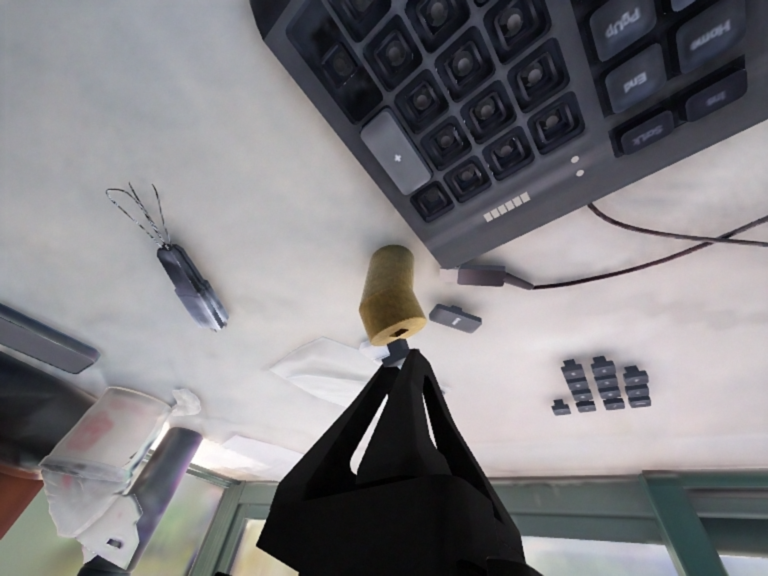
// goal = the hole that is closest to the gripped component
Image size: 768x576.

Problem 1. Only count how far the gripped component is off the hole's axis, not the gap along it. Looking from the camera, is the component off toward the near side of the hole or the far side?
Near side

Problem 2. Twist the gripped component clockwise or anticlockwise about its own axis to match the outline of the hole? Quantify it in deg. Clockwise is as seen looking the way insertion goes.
Unclear from this view: somewhere between 11 deg clockwise and 19 deg anticlockwise. I'd look again from closer, or from another side.

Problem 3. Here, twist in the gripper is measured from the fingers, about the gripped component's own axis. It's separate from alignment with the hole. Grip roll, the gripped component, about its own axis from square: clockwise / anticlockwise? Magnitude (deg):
Hard to tell from this view: probably between 24 deg clockwise and 6 deg anticlockwise. A closer look or another angle would help.

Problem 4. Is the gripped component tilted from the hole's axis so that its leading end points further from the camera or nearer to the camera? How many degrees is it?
3 deg nearer

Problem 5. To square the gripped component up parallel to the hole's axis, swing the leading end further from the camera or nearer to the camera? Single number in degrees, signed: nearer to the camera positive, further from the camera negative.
-3

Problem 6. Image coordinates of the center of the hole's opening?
(399, 333)

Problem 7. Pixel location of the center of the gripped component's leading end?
(396, 341)

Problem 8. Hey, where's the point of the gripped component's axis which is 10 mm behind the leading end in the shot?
(402, 359)

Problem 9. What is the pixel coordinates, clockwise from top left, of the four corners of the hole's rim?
(388, 336), (401, 328), (409, 329), (396, 337)

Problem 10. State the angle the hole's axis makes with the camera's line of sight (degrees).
74

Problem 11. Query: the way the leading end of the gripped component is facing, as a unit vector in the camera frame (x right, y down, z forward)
[-0.31, -0.87, 0.38]

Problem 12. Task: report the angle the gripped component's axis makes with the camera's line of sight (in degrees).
78

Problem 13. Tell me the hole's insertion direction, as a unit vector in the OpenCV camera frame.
[-0.35, -0.83, 0.44]

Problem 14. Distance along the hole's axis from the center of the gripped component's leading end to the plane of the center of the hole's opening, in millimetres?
5 mm

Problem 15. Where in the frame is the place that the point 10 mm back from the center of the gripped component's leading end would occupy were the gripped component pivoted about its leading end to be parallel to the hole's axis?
(403, 358)

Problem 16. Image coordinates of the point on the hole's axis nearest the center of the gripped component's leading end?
(402, 341)

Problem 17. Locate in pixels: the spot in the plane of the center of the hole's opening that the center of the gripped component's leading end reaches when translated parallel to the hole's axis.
(392, 333)
